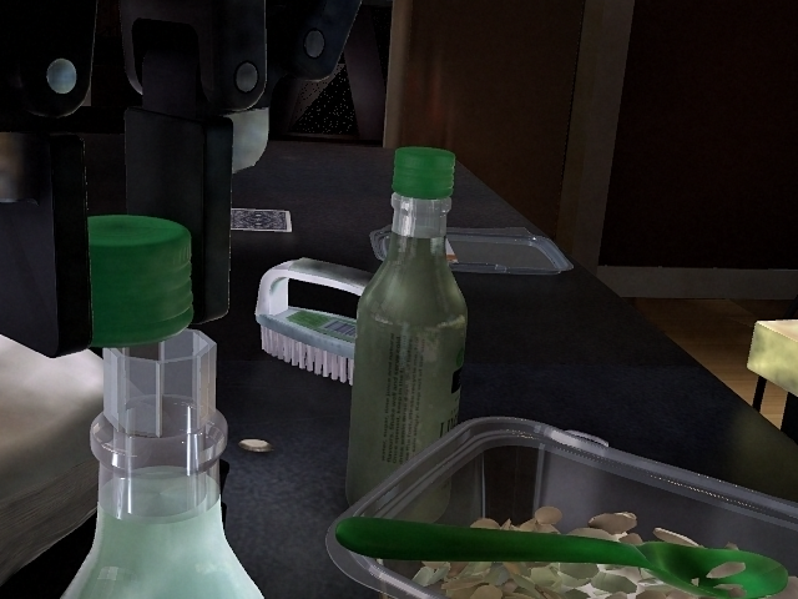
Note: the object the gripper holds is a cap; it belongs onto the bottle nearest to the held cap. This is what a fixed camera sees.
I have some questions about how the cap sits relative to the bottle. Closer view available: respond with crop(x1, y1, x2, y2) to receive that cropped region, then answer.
crop(0, 130, 350, 480)
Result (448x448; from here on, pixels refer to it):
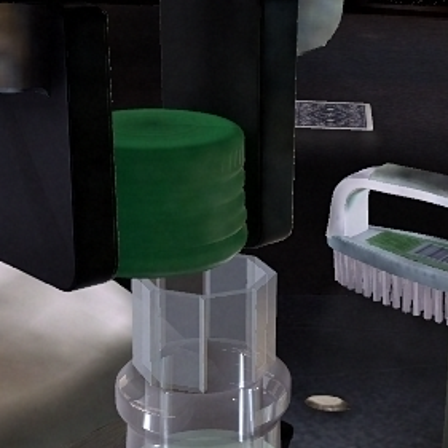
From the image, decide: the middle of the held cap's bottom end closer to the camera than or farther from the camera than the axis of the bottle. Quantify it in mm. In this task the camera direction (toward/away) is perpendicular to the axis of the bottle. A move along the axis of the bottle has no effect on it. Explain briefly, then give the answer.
Leading end at (154, 251), bottle at (204, 273)
Gap along the axis ≈ 4.1 mm
Pushed straight on, it lands at (154, 278)
Its miss has a component of 4.4 px closer to the camera
Scale that way ≈ 2.47 px/mm
Offset = 4.4 / 2.47 = 1.8 mm
So: Closer, 1.8 mm
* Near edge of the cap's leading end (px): (152, 282)
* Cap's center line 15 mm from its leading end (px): (151, 147)
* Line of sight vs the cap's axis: 71 deg
